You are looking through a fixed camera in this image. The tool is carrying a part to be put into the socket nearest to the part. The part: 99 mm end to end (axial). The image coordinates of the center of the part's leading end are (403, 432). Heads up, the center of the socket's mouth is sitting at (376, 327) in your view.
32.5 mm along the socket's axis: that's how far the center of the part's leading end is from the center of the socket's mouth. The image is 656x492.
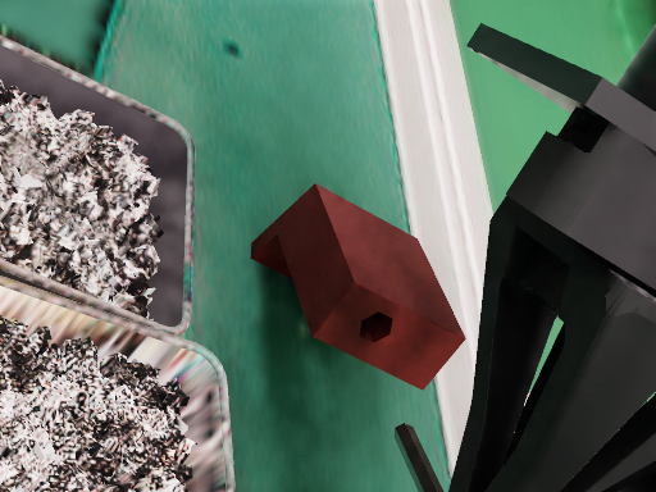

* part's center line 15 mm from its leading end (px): (417, 462)
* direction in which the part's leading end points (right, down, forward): [-0.18, -0.38, 0.91]
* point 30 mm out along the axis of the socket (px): (403, 395)
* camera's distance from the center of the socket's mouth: 40.3 cm
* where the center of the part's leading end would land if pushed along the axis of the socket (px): (374, 356)

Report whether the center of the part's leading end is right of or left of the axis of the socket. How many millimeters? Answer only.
left, 3.3 mm

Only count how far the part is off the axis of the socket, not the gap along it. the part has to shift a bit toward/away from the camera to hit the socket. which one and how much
toward, 9.0 mm

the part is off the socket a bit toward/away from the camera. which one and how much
away, 9.0 mm

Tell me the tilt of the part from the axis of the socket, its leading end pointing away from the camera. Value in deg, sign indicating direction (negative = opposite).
9

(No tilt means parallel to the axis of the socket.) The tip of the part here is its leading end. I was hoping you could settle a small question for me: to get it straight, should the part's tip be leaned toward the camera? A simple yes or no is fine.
Yes
